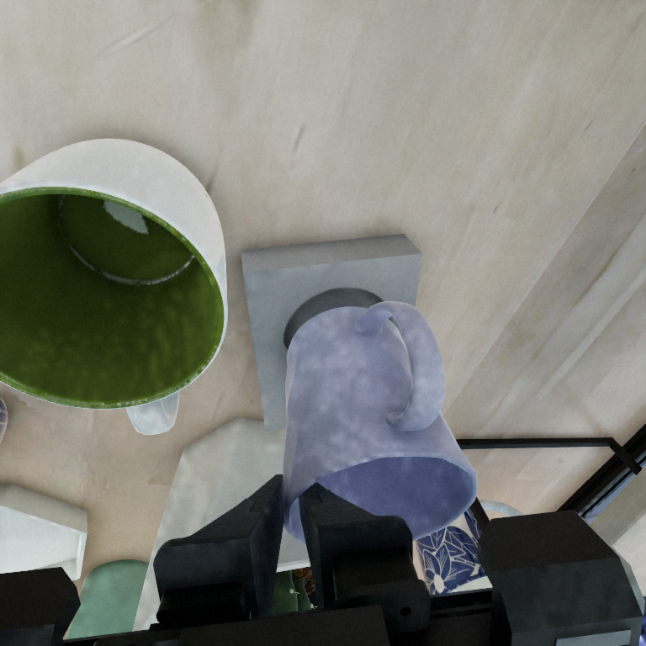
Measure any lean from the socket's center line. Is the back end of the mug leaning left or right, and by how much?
Left, 6°

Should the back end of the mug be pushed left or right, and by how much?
Right, 6°

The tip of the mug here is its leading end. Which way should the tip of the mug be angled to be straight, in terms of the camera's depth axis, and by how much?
Away from the camera, 4°

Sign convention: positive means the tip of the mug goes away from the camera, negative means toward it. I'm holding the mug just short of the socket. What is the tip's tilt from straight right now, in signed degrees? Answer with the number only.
-4
